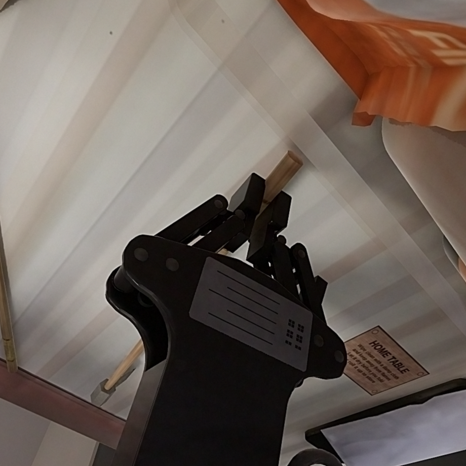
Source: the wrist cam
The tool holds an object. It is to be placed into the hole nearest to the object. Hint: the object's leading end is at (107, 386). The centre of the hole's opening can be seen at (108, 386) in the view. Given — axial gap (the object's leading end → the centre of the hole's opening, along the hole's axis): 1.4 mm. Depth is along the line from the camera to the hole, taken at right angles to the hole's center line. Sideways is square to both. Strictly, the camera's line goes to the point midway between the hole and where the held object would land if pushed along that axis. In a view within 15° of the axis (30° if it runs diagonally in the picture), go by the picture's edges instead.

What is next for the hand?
Swing the object's tail end 4° away from the viewer, pivoting on its leading end. Shift the object 1.5 mm away from the viewer. Then slide it straight in.
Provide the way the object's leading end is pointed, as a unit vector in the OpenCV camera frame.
[-0.49, 0.54, 0.68]
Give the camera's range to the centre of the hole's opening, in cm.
32.8 cm
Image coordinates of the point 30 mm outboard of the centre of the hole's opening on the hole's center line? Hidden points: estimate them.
(121, 370)
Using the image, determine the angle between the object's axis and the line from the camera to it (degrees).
28
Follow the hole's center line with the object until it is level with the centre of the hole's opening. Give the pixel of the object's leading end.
(106, 387)
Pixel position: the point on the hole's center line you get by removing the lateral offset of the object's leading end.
(108, 385)
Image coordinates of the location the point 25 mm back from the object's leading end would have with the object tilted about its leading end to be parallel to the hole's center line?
(118, 373)
